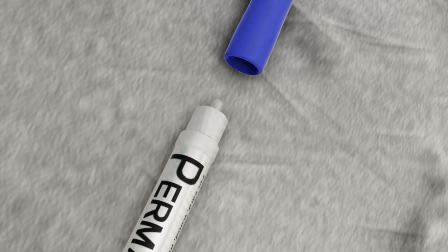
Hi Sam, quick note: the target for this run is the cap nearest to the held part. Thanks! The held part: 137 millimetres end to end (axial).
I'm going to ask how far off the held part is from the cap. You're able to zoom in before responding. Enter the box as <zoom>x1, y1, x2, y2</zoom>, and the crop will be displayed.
<zoom>120, 10, 310, 200</zoom>
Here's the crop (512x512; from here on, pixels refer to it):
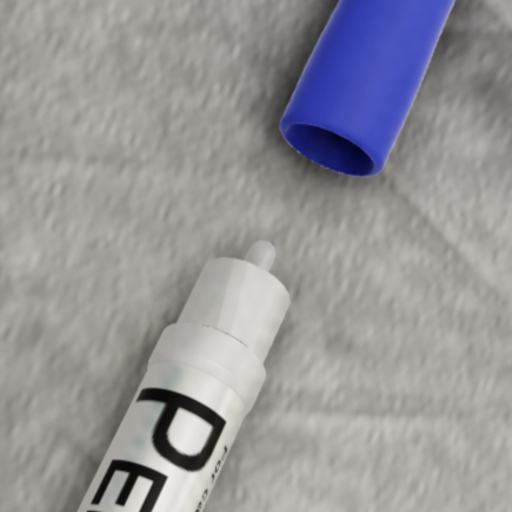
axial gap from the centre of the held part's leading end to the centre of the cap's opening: 18.2 mm
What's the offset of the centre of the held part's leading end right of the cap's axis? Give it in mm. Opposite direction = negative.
-2.5
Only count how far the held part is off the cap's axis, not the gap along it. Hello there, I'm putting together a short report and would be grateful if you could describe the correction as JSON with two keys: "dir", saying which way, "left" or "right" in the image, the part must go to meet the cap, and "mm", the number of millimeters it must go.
{"dir": "right", "mm": 2.5}
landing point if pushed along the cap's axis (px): (318, 131)
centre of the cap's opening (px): (329, 150)
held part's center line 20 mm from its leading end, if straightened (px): (208, 371)
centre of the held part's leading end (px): (267, 243)
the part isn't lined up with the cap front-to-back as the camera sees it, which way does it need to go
back, away from the camera
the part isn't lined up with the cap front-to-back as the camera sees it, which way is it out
forward, toward the camera
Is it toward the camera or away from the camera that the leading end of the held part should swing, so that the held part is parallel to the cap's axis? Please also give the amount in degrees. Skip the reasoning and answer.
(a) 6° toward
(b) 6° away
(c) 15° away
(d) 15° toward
d
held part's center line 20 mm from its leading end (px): (212, 359)
